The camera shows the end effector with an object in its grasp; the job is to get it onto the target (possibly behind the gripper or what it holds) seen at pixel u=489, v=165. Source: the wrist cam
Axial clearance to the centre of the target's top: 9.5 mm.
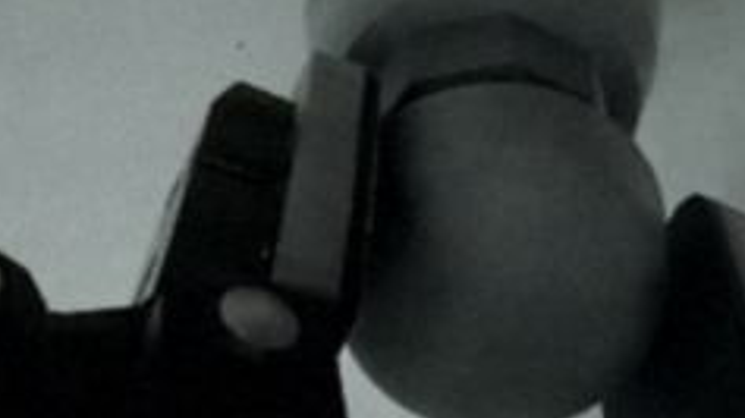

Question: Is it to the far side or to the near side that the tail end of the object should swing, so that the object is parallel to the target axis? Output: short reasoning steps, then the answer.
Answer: If it were straight, the object would be seen about 43° from end-on
It's seen about 31° from end-on
Its tail end leans 43 - 31 = 12° to the near side, so its leading end points to the far side
Final answer: far side

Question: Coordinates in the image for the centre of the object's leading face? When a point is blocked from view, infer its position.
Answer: x=495, y=236

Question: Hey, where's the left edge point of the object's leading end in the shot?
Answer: x=324, y=246

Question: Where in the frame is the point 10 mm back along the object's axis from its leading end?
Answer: x=501, y=298

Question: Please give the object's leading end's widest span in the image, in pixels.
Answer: 341 px

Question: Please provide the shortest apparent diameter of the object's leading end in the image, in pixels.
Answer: 295 px

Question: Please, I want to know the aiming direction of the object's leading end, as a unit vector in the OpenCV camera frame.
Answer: [-0.04, -0.35, 0.94]

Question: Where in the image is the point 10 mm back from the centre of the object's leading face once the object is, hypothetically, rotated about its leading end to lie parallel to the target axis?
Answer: x=499, y=317

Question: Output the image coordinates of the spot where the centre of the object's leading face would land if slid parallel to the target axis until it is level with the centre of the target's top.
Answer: x=492, y=167
